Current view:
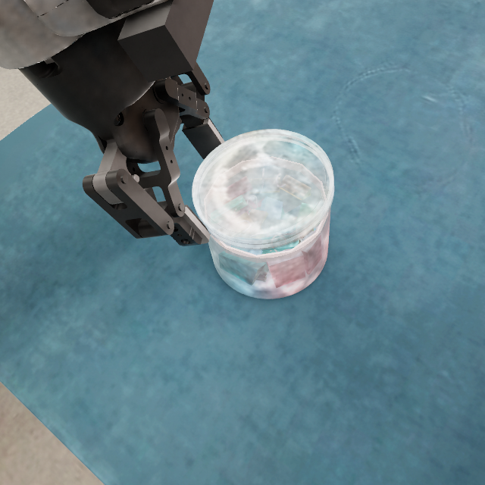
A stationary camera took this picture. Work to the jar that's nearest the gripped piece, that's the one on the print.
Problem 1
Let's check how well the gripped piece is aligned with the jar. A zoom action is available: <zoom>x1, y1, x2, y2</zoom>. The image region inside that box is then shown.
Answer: <zoom>110, 90, 350, 330</zoom>
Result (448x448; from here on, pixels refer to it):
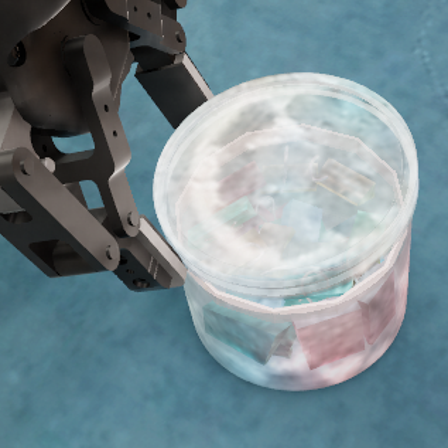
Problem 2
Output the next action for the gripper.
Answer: Tilt the gripped piece's top 4° to the right, pivoting on its lower end. Shift the gripped piece 1 mm nearer to the camera. Then guide it straight on.
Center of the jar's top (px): (289, 211)
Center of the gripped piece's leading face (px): (286, 189)
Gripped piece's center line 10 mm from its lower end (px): (283, 173)
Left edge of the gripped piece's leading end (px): (160, 209)
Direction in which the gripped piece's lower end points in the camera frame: [0.17, 0.54, 0.82]
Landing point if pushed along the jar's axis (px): (288, 209)
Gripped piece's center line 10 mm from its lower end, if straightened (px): (285, 172)
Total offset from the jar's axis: 1 mm
